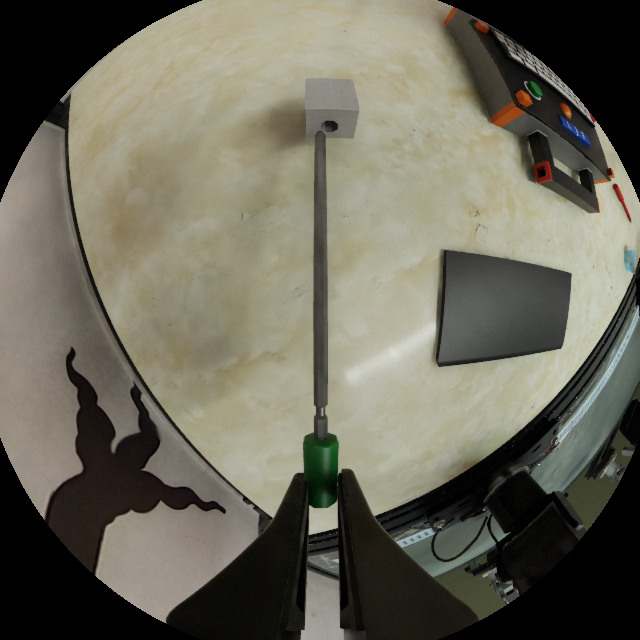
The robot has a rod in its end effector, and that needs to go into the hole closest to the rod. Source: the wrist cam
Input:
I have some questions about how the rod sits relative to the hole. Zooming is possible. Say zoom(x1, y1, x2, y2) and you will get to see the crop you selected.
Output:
zoom(260, 100, 360, 200)
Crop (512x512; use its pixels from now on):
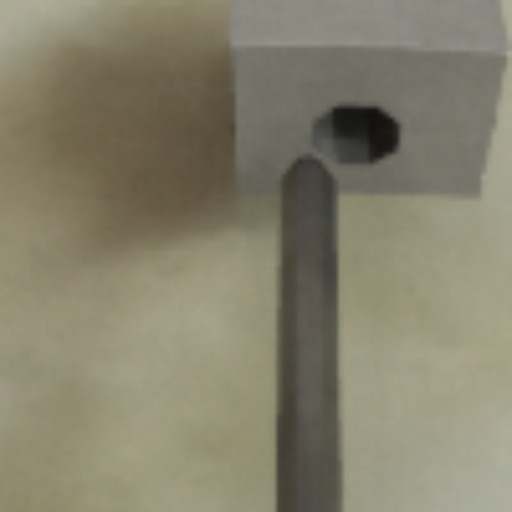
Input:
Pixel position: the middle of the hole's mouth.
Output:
(355, 135)
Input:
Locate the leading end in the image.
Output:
(307, 160)
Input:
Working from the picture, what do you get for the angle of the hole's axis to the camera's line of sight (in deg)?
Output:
41
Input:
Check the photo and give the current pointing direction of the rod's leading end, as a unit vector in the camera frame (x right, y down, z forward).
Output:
[0.00, -1.00, 0.05]
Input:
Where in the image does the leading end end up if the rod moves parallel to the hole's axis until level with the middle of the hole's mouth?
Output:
(306, 125)
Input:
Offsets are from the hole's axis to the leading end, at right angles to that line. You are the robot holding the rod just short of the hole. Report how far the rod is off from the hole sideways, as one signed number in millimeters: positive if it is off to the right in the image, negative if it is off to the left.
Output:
-4.6 mm
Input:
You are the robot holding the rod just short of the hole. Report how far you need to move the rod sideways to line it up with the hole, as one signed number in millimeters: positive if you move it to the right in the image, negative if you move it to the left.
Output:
+4.6 mm
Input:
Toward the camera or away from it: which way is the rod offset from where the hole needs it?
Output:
Toward
